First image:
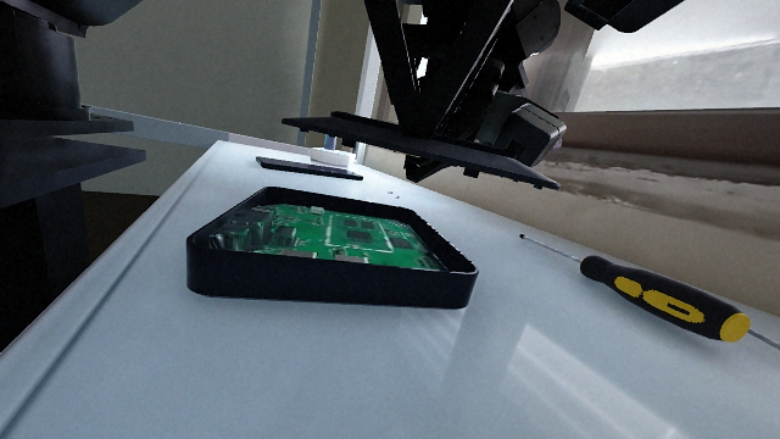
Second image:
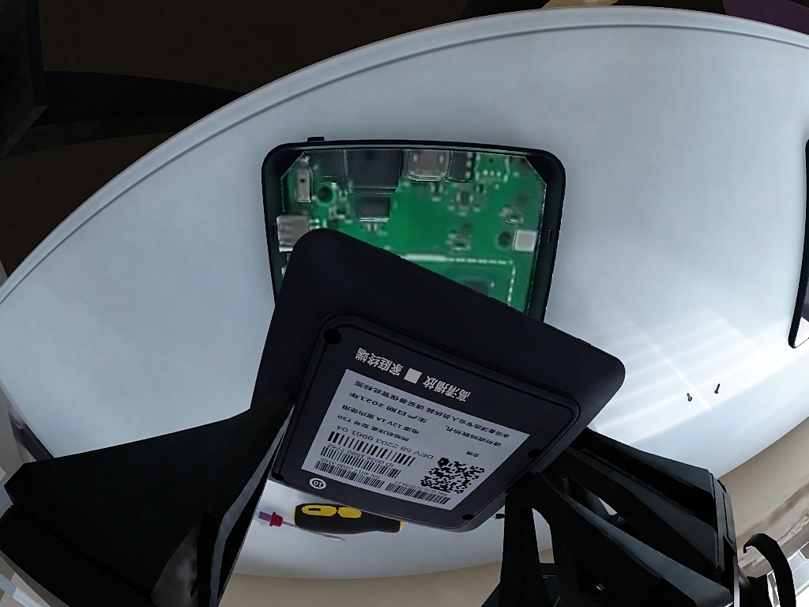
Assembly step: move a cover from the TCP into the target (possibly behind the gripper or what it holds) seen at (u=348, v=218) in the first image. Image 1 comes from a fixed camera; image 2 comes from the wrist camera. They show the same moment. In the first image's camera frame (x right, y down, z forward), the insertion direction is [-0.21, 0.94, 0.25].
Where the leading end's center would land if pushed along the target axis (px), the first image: (403, 225)
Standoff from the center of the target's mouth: 39.2 mm
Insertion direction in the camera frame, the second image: [0.01, -0.44, 0.90]
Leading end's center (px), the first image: (418, 160)
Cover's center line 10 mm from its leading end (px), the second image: (413, 451)
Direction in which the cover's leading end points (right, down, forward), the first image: [-0.22, 0.93, 0.28]

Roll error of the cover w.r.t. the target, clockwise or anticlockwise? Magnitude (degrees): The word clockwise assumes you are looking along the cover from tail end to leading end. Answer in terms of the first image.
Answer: 23° clockwise

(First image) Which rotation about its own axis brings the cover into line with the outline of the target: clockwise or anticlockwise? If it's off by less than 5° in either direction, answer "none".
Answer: Anticlockwise

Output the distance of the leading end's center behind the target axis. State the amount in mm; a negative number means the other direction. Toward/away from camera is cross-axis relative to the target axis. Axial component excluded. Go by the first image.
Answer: 8.2

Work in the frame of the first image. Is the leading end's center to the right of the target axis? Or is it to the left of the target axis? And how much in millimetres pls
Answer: 32.1 mm right

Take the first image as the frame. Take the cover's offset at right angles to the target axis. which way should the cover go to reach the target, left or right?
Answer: left
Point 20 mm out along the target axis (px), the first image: (354, 183)

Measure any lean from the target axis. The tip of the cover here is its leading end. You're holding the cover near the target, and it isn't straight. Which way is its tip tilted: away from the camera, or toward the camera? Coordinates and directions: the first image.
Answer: away

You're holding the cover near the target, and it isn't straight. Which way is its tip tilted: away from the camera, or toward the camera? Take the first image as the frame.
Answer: away

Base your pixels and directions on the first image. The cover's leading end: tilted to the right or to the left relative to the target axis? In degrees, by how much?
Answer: 1° left
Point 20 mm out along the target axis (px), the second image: (412, 315)

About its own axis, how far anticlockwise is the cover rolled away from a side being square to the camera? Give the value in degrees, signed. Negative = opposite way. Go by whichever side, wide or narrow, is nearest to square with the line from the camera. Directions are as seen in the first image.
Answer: -4
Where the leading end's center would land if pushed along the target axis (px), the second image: (412, 362)
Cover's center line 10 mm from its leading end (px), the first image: (423, 141)
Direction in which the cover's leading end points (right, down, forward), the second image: [0.04, -0.45, 0.89]
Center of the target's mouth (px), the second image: (412, 290)
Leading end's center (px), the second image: (413, 429)

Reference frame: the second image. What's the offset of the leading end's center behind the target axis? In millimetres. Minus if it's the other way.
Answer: 33.1

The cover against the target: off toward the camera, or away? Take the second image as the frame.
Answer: away
